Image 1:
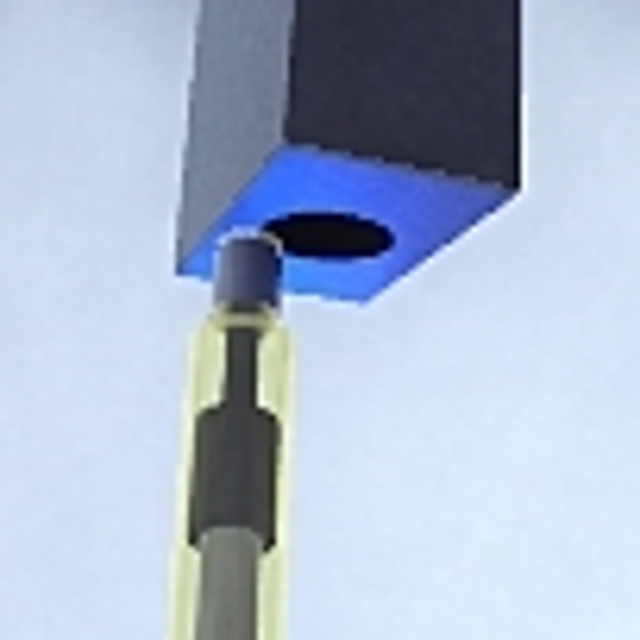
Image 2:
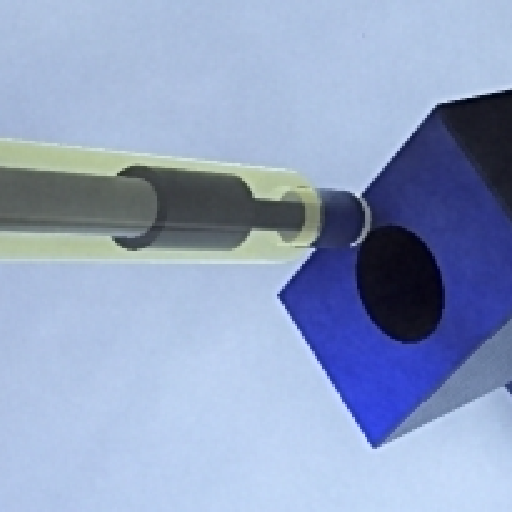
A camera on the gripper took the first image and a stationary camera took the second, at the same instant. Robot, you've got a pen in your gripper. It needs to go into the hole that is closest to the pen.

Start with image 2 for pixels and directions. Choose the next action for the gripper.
Swing the pen's tail end 11 deg down in the image and 14 deg away from the camera, pivoting on its leading end. Shift the pen 9 mm down in the image. Then slide it straight in.
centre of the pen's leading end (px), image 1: [249, 246]
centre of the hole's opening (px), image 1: [326, 237]
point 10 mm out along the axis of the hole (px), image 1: [320, 334]
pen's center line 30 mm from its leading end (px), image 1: [231, 529]
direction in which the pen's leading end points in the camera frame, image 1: [0.00, -0.89, 0.45]
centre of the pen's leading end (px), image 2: [348, 219]
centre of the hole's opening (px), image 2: [398, 284]
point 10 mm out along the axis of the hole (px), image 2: [331, 308]
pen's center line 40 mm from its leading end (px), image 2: [52, 202]
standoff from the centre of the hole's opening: 3 mm
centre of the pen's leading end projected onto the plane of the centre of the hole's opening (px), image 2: [368, 213]
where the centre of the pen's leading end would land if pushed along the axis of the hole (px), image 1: [251, 216]
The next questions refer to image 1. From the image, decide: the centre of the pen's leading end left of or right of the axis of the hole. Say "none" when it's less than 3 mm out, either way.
left
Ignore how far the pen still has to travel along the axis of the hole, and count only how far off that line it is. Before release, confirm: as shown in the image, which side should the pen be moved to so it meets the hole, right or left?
Right
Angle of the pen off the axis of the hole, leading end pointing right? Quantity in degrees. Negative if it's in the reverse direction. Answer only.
-1
